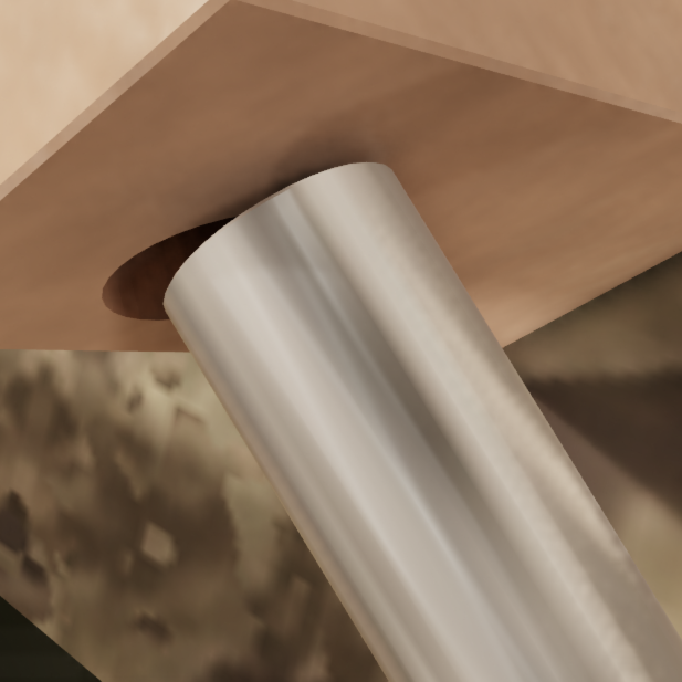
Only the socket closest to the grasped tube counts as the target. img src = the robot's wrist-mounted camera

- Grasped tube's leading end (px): (278, 238)
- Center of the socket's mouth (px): (223, 268)
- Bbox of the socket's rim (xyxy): [102, 210, 340, 320]
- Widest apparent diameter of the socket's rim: 247 px
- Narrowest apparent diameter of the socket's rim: 88 px
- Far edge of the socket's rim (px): (236, 307)
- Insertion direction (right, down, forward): [-0.28, -0.85, 0.44]
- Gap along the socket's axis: 3.4 mm
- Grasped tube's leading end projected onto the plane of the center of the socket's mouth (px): (267, 200)
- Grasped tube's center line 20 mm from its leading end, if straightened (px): (354, 488)

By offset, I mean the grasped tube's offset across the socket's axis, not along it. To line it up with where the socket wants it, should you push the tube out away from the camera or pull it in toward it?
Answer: Push out

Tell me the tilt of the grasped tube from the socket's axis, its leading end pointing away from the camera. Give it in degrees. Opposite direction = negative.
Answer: -3

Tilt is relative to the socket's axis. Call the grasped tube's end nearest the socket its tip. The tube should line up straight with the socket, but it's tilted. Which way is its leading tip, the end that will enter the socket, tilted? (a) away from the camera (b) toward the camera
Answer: b

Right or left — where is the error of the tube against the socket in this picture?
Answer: Right

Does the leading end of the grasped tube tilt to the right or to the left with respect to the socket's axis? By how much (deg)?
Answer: 14 degrees left

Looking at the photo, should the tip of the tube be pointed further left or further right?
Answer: It should be pointed further right.
